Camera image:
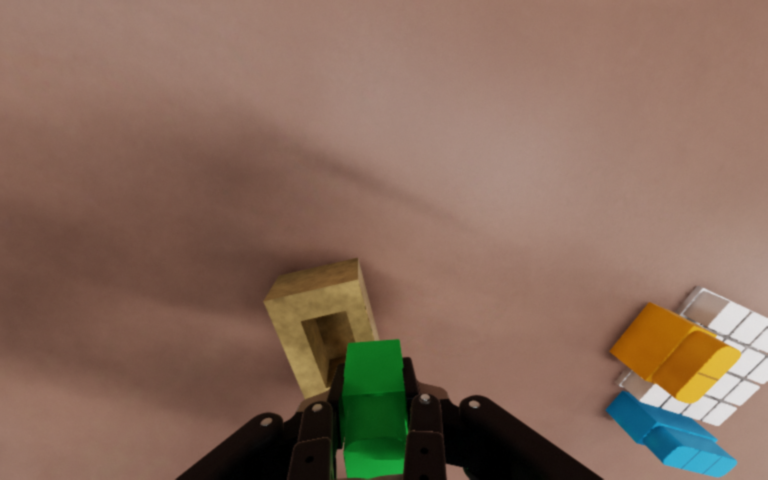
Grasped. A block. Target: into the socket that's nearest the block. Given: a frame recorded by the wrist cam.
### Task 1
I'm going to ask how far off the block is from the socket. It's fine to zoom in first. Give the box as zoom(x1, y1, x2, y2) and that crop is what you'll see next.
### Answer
zoom(210, 170, 520, 480)
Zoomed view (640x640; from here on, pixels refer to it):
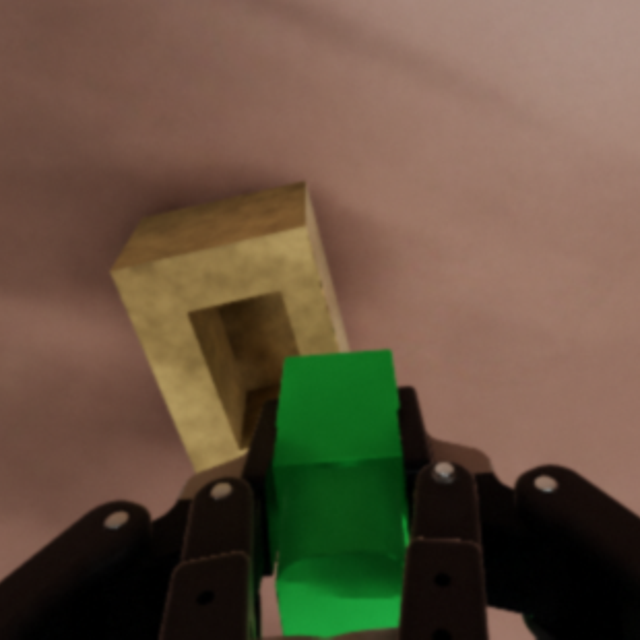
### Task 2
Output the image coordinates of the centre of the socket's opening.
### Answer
[258, 374]
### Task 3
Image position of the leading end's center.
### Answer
[345, 436]
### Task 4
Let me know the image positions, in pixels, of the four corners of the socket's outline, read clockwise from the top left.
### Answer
[186, 312], [280, 290], [323, 430], [239, 450]
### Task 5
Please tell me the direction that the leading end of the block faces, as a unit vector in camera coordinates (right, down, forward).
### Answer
[-0.04, -0.31, 0.95]
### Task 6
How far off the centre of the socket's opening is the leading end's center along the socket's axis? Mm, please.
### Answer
29.5 mm
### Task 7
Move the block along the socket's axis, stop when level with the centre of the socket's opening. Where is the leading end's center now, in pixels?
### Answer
[339, 368]
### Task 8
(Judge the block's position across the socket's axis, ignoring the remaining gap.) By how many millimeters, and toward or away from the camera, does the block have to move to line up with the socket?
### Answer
1.4 mm away from the camera.
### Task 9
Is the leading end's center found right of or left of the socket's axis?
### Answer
Right
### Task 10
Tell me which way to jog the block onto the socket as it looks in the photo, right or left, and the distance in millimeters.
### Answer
Left, 28.6 millimeters
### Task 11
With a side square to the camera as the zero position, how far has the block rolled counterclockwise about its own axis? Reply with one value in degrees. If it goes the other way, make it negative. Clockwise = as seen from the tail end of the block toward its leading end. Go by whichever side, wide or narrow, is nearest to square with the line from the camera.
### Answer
+3
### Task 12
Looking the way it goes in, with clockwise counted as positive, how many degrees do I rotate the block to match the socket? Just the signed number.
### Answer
-8
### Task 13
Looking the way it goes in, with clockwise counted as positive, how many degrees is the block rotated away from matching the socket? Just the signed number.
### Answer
+8
